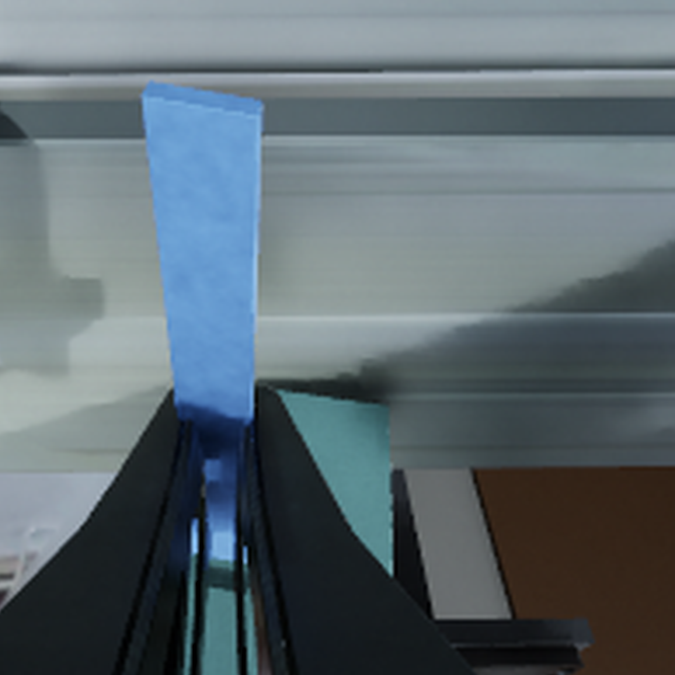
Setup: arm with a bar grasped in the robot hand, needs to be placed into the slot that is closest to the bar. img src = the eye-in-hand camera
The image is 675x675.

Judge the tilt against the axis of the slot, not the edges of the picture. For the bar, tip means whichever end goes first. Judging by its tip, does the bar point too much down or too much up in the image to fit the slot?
down
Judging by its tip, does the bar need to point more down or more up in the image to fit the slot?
up
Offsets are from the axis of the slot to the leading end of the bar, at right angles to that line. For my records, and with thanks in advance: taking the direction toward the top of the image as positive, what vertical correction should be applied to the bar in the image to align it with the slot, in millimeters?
+3 mm
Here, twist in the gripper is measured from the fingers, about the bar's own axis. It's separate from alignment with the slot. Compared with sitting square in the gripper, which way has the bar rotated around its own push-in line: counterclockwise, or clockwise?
It has rotated clockwise, by 9 degrees.
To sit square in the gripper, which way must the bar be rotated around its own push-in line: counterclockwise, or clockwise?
It must be rotated counterclockwise, by 9 degrees.
